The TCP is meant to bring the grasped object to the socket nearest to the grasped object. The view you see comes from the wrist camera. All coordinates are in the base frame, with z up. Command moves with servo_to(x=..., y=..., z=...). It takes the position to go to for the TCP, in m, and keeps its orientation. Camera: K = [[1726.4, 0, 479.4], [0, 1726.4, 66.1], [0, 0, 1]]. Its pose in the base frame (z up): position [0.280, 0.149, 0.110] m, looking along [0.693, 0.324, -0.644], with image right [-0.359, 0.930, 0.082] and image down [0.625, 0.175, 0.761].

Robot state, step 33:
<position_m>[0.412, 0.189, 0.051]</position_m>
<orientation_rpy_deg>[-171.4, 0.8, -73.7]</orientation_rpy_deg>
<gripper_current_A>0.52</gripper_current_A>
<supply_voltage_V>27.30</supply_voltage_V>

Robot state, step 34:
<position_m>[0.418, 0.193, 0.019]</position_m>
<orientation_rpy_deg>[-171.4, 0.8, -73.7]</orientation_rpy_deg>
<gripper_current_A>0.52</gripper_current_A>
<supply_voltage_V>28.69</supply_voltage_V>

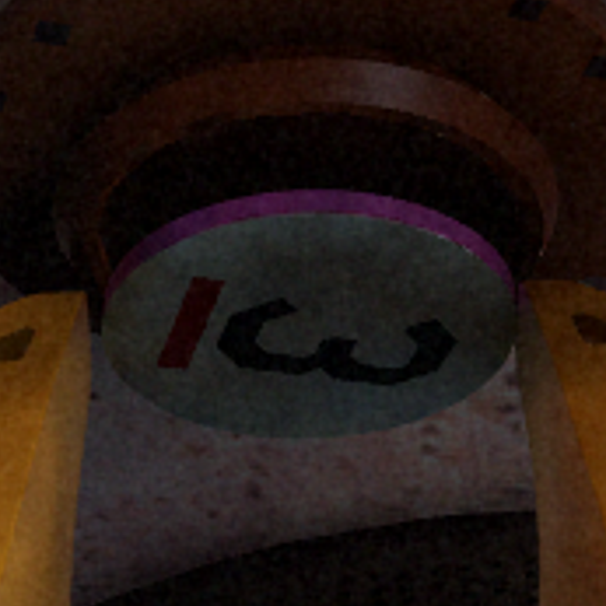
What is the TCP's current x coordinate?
0.418
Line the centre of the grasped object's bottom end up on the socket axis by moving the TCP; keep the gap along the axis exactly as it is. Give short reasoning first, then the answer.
Now at [0.418, 0.193, 0.019]
Move by [-0.003, -0.001, 0.000]
x: 0.418 - 0.003 = 0.415
y: 0.193 - 0.001 = 0.192
z: 0.019 + 0.000 = 0.019
Final answer: servo_to(x=0.415, y=0.192, z=0.019)
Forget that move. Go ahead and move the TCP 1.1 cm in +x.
servo_to(x=0.429, y=0.193, z=0.019)
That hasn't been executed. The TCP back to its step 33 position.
servo_to(x=0.412, y=0.189, z=0.051)
